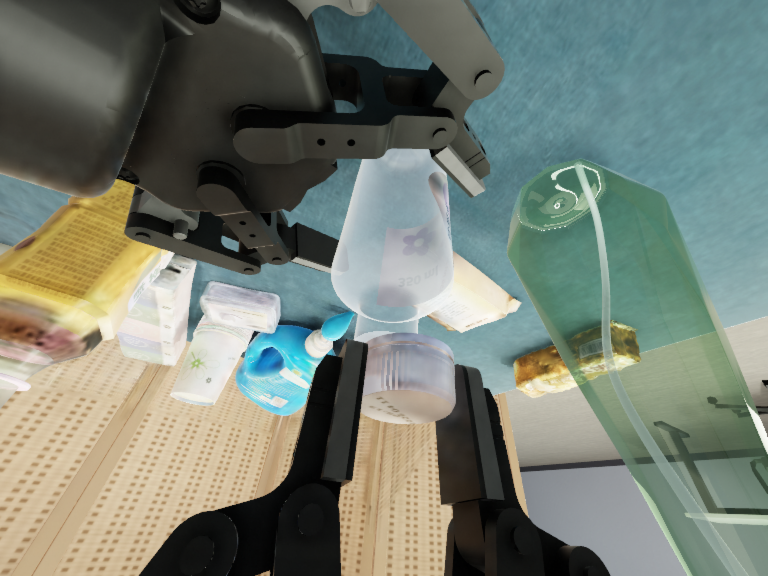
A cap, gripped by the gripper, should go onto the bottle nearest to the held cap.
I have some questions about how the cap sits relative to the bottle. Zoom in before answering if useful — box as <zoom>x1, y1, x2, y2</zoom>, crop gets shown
<zoom>310, 260, 520, 470</zoom>
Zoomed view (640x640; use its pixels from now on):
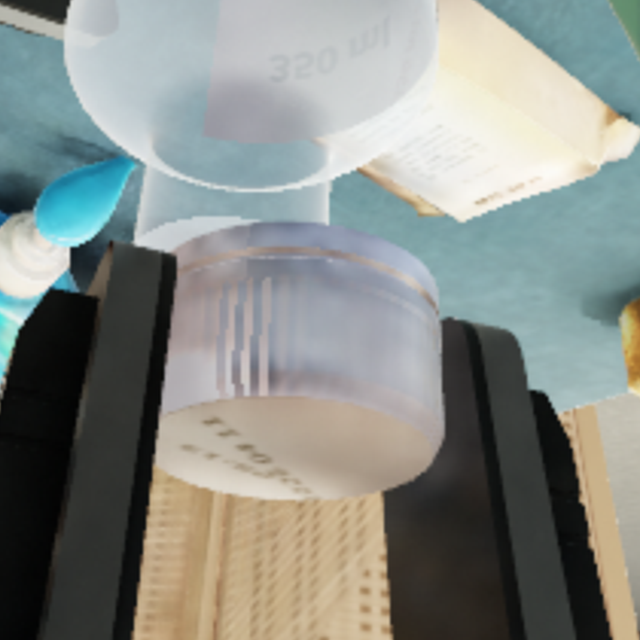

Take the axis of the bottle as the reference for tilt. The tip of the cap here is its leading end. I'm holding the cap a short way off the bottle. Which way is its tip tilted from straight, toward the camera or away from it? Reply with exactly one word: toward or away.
away

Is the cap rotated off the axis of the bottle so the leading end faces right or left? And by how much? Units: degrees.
1.0° left

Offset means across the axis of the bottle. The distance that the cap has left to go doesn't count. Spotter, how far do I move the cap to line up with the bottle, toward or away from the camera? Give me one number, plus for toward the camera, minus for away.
-8 mm
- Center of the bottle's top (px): (228, 266)
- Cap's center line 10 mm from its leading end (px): (290, 383)
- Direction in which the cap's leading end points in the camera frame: [0.06, -0.75, 0.66]

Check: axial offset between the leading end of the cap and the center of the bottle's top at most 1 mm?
No
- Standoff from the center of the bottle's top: 8 mm
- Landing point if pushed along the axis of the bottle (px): (292, 237)
